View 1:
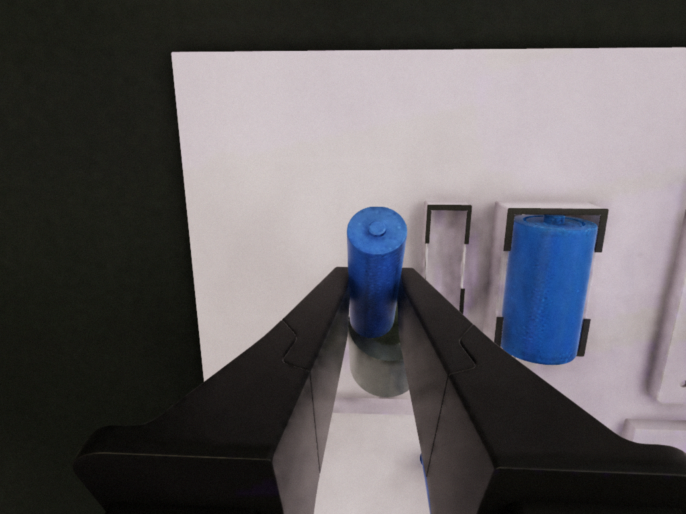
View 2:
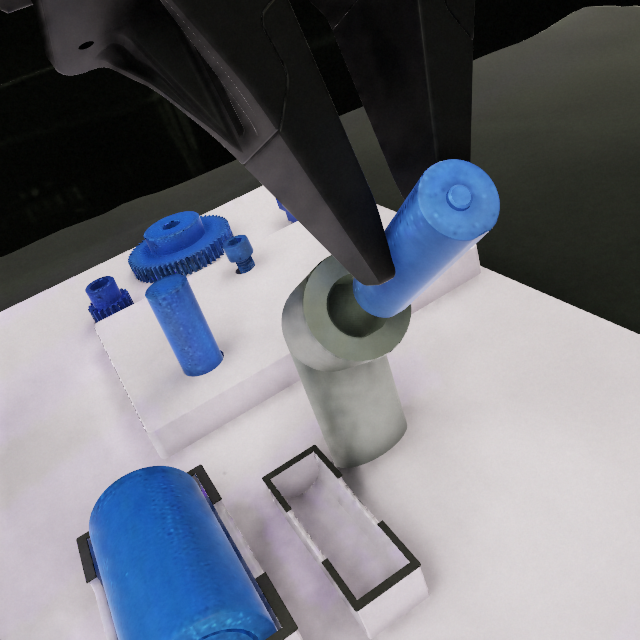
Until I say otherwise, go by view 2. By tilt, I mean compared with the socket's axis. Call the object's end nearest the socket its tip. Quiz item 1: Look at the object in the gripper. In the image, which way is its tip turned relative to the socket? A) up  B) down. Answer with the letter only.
B
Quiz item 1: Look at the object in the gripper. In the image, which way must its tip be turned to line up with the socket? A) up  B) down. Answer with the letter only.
A
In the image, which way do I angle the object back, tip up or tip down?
Tip up
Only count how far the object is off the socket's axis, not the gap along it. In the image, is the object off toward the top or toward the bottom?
Top
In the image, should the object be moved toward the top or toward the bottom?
Bottom
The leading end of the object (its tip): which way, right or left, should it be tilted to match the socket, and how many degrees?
Left, 3°
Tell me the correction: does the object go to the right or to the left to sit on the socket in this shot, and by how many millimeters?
To the left, 5 millimeters
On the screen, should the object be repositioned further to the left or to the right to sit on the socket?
It should be repositioned further to the left.
